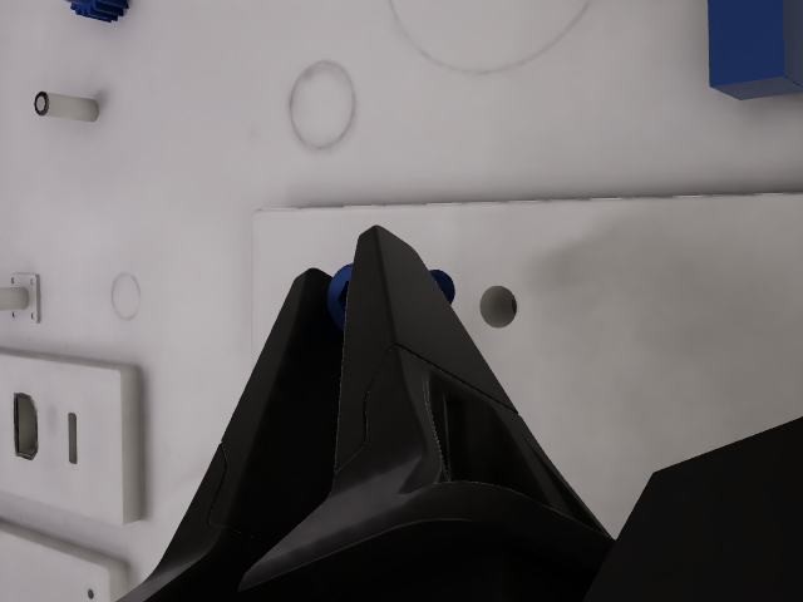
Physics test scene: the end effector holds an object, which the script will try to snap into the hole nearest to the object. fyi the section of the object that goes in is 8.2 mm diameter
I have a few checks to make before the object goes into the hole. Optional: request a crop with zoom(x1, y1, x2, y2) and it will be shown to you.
zoom(370, 200, 540, 370)
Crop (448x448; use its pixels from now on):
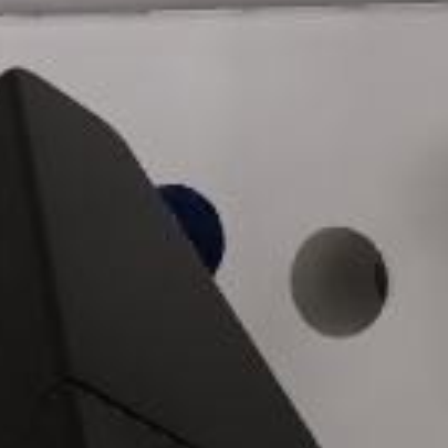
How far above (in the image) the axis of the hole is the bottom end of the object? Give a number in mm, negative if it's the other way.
4.5
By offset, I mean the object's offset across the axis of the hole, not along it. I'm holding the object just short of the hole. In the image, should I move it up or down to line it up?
down
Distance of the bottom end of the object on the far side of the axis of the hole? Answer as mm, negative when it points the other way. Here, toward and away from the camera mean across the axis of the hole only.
0.3
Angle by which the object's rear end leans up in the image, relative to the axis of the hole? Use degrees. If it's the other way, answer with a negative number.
-2
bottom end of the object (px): (177, 238)
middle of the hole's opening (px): (337, 282)
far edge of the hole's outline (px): (290, 285)
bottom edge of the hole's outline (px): (342, 337)
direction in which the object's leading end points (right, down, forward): [0.53, -0.07, 0.84]
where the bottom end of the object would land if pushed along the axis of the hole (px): (329, 228)
